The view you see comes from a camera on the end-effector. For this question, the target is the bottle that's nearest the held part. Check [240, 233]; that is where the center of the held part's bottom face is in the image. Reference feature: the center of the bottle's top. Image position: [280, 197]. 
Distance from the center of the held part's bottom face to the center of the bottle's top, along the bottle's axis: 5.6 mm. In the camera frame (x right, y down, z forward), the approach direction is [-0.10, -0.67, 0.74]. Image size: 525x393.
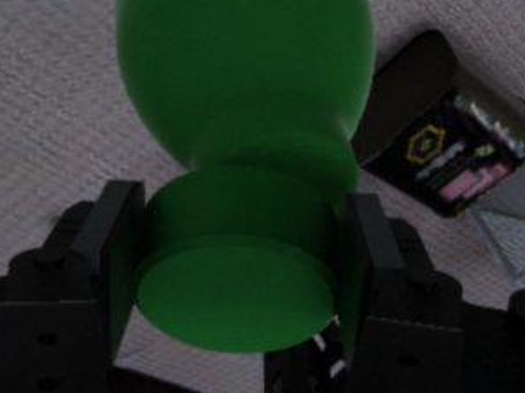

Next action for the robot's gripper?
Swing the held part's rear end 10.4 degrees right, pivoting on its leading end. Shift the held part 9 mm right and 2 mm to the near side. Then push it straight on.
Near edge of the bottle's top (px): [271, 140]
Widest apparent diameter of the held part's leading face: 197 px
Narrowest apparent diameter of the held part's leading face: 122 px
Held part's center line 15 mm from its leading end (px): [236, 294]
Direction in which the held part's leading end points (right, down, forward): [0.08, -0.69, 0.72]
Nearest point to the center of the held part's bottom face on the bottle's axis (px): [284, 217]
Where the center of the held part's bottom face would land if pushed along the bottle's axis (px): [236, 212]
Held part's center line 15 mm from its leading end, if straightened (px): [250, 293]
